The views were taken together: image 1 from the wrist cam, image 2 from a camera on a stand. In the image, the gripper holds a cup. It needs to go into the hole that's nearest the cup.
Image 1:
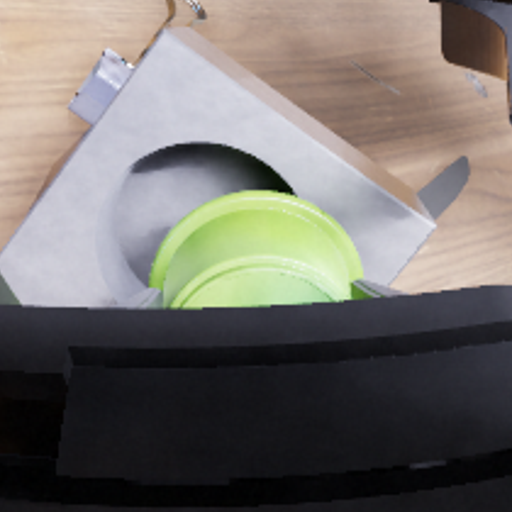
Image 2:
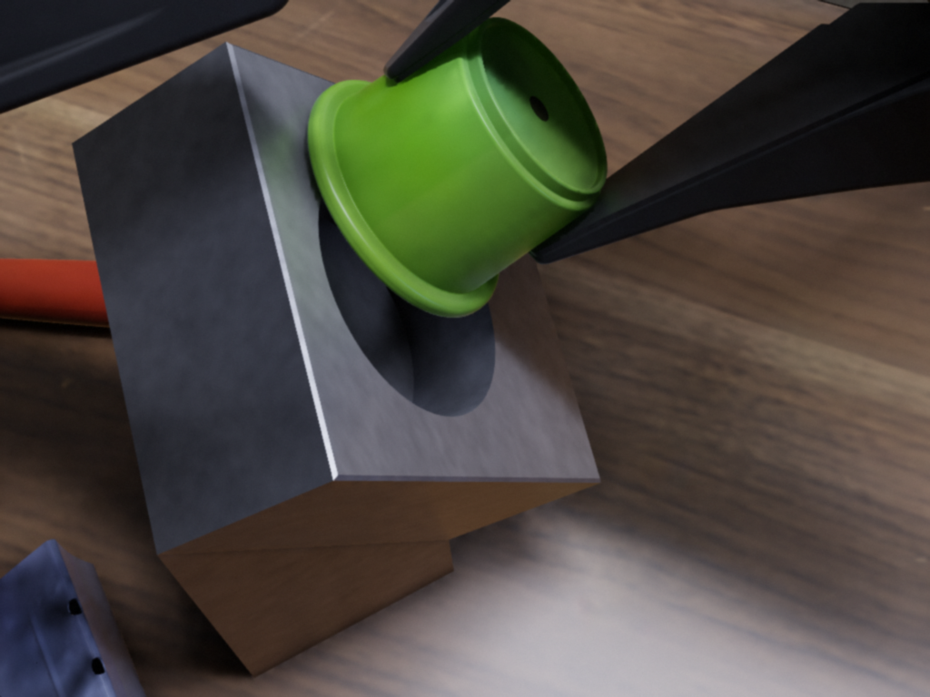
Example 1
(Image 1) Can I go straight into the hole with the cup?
Not yet. Swing the cup's back end 5° left, pivoting on its leading end. Shift the cup 15 mm left and 6 mm toward the camera. Then push it straight in.
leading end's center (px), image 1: (256, 291)
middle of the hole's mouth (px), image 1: (201, 247)
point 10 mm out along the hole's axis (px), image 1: (195, 260)
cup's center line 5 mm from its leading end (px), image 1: (257, 298)
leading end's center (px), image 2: (402, 200)
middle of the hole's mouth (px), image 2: (412, 286)
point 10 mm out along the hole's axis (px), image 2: (454, 265)
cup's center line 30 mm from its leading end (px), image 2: (522, 119)
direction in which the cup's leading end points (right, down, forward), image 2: [-0.74, 0.43, 0.51]
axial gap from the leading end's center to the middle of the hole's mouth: 3 mm
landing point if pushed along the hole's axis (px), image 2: (390, 207)
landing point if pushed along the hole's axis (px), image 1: (257, 286)
